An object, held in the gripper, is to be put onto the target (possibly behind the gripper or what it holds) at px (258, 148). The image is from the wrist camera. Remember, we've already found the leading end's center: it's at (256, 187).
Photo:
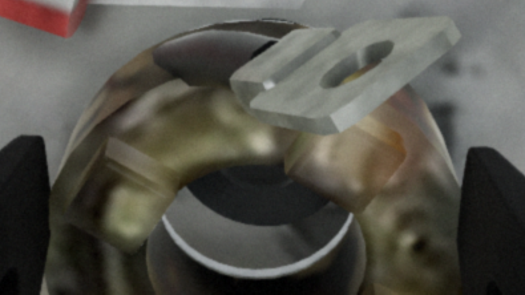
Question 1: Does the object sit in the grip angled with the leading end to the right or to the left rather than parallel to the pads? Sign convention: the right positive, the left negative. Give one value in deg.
-1

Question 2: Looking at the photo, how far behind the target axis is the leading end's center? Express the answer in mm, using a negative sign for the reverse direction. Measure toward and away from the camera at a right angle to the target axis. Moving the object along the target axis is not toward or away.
4.0

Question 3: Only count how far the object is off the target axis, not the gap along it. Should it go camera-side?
Yes.

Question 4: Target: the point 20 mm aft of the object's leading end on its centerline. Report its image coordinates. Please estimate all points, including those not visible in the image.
(255, 288)

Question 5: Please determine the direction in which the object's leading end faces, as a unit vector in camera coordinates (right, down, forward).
[0.01, -0.31, 0.95]

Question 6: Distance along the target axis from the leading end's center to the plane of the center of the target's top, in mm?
3.3 mm

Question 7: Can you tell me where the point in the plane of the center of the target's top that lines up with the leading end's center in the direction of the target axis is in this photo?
(259, 174)

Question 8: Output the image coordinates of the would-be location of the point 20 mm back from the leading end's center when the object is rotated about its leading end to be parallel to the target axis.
(235, 285)
